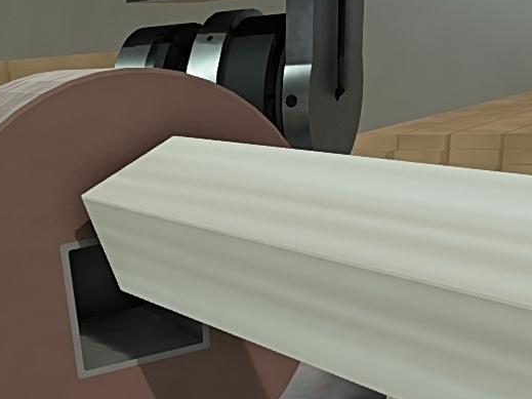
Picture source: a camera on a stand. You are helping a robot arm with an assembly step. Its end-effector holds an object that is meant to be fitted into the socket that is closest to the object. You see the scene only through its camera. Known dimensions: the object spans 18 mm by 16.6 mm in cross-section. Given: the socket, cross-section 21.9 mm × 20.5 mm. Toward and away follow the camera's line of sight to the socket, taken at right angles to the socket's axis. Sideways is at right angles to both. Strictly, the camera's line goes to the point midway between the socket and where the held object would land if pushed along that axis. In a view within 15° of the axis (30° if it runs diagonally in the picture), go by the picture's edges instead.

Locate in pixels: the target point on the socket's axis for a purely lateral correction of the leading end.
(153, 307)
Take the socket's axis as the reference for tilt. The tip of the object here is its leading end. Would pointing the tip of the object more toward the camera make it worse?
Yes
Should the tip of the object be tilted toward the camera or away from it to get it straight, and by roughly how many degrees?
Away from the camera, 11°
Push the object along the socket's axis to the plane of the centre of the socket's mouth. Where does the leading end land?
(131, 208)
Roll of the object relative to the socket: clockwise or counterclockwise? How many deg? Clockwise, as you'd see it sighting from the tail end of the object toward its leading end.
Counterclockwise, 18°
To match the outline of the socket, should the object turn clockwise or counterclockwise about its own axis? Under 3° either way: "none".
Clockwise
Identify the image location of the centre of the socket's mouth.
(138, 298)
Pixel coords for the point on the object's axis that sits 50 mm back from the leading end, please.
(413, 280)
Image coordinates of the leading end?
(146, 214)
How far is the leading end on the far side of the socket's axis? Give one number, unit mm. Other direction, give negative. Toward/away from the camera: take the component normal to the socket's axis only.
-8.2
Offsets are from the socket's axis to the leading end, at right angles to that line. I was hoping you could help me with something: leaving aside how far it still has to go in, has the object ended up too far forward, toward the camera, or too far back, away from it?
forward
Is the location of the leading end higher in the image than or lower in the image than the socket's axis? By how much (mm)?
Higher, 12.4 mm
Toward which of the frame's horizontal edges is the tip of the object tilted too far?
Toward the bottom edge
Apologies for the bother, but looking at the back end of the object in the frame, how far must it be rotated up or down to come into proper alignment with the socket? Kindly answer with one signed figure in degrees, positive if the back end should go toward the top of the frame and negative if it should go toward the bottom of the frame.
-5°
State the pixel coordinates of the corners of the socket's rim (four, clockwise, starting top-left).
(67, 250), (194, 224), (203, 342), (84, 371)
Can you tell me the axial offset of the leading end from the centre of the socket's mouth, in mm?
6.4 mm
